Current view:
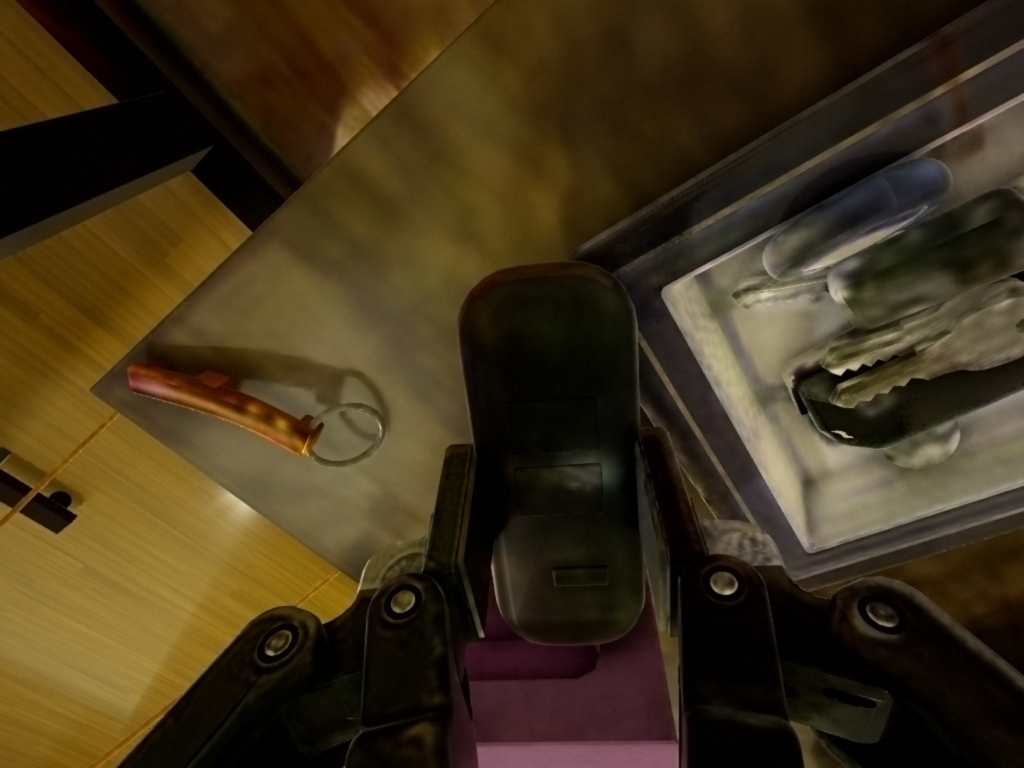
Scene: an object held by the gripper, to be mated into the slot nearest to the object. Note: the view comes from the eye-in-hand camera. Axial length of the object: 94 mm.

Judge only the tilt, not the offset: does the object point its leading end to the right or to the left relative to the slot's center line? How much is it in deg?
Left, 2 deg

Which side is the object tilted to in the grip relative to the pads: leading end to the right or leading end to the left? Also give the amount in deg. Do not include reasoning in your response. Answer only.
Left, 1 deg

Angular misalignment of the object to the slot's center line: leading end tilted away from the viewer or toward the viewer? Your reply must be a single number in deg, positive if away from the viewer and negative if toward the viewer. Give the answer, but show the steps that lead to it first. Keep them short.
Leading end at (573, 634)
50 mm back along its center line: (557, 462)
If it were straight, that would be at (557, 495)
The difference has a component of 36.8 px away from the viewer
At about 3.33 px/mm, that's 36.8 / 3.33 = 11.1 mm
Its tail end leans asin(11.1 / 50) = 13° that way, so its leading end points toward the viewer
Final answer: -13

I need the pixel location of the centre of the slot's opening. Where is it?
(518, 644)

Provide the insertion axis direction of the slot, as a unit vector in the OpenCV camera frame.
[0.13, 0.82, 0.56]

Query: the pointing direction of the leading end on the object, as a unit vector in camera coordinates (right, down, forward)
[0.11, 0.93, 0.36]

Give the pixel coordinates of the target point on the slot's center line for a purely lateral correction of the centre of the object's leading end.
(516, 638)

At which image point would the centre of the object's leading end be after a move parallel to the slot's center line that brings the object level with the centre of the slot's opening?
(574, 639)

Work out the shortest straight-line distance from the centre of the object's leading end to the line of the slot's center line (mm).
14.5 mm
